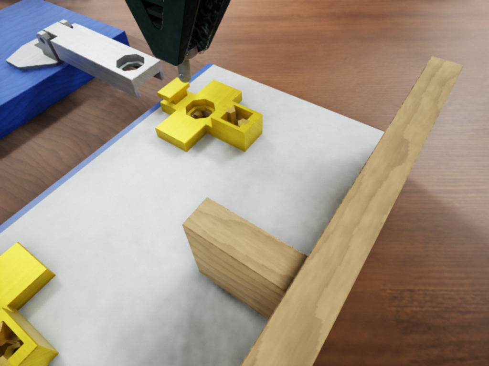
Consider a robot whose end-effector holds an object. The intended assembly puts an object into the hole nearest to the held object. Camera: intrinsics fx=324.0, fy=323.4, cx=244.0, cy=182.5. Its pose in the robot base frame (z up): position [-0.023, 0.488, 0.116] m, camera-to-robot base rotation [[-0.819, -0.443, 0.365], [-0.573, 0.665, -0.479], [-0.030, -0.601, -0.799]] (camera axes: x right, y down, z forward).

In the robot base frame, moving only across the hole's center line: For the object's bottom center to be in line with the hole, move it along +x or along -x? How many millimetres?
5.6 mm -x
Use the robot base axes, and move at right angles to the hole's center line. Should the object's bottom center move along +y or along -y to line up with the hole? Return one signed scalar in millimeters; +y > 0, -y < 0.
-1.1
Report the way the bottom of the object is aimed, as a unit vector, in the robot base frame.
[-0.01, 0.09, -1.00]
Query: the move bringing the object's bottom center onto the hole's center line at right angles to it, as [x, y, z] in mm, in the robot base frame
[-5.6, -1.1, 0.0]
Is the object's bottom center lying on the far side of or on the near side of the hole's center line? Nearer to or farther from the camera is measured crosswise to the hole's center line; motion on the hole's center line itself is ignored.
Far side
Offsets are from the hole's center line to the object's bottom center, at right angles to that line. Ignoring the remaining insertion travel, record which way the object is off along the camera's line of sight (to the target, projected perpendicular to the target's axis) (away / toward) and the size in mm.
Away, 3.3 mm
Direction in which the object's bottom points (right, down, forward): [-0.01, 0.67, 0.75]
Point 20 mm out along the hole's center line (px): (194, 75)
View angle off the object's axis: 60°
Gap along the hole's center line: 15.7 mm
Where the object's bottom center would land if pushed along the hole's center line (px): (190, 106)
